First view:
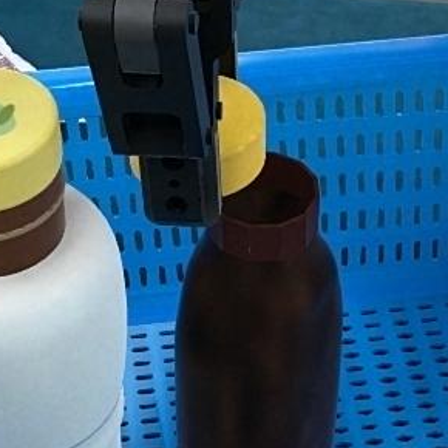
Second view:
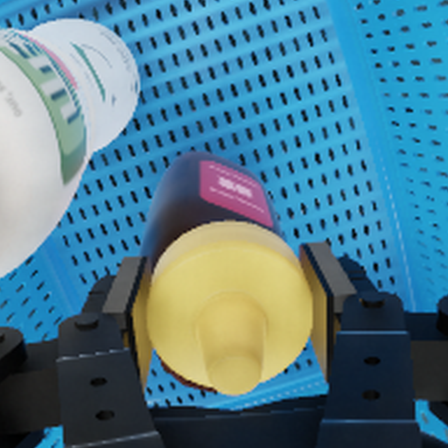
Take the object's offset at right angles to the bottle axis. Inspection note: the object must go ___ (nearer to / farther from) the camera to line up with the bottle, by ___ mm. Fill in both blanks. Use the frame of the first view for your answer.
Nearer to, 6.8 mm
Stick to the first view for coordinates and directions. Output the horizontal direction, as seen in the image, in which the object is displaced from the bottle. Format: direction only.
left
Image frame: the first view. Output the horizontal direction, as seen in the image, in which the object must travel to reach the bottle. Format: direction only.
right
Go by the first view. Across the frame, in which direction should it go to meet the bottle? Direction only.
right
